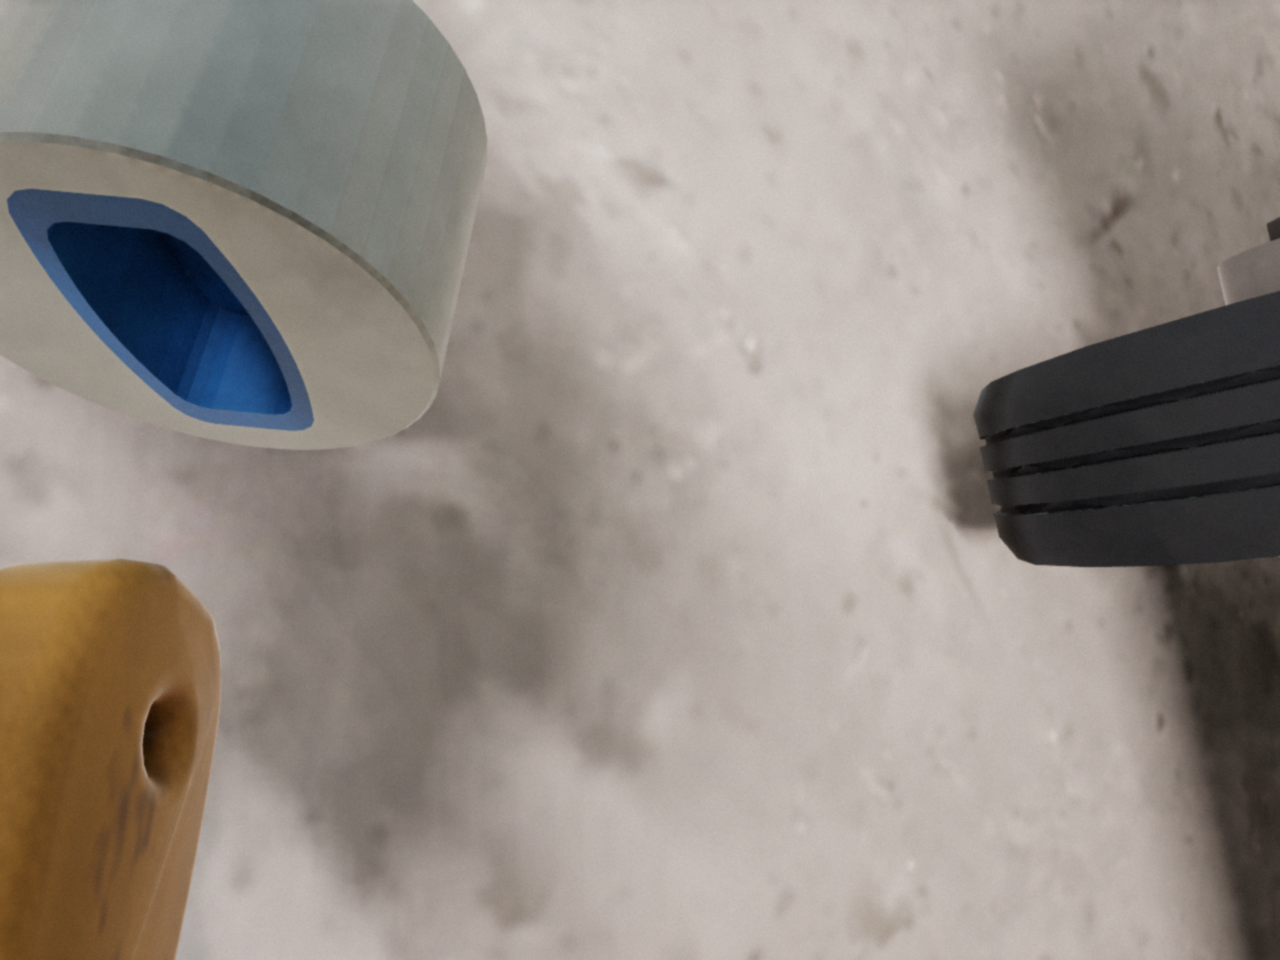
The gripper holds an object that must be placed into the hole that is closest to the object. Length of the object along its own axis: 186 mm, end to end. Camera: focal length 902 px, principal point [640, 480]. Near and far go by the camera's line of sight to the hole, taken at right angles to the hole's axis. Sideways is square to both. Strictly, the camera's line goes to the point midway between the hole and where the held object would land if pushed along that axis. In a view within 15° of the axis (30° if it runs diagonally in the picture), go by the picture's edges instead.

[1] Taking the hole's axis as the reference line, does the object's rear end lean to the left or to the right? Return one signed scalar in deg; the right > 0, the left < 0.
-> 4

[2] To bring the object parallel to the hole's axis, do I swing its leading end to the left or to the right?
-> Right

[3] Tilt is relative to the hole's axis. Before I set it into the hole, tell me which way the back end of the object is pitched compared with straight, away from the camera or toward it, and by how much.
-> Toward the camera by 9°

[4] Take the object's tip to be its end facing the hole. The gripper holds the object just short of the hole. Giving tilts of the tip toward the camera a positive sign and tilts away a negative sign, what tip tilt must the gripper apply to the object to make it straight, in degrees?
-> +9°

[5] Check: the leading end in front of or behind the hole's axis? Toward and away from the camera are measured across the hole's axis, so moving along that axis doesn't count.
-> In front

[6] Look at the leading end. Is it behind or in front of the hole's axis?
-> In front

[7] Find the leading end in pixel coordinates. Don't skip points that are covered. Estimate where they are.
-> [123, 586]

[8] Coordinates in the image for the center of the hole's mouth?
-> [185, 333]

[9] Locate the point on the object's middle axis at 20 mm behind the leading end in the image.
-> [76, 773]

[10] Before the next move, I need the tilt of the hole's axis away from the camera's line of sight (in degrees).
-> 62

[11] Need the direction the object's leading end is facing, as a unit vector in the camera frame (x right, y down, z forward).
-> [-0.06, -0.85, 0.52]

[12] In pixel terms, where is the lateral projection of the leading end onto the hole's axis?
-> [92, 585]

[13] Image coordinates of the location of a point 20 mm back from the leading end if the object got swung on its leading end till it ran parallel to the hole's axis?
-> [56, 776]

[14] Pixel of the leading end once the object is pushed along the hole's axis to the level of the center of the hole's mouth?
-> [213, 332]
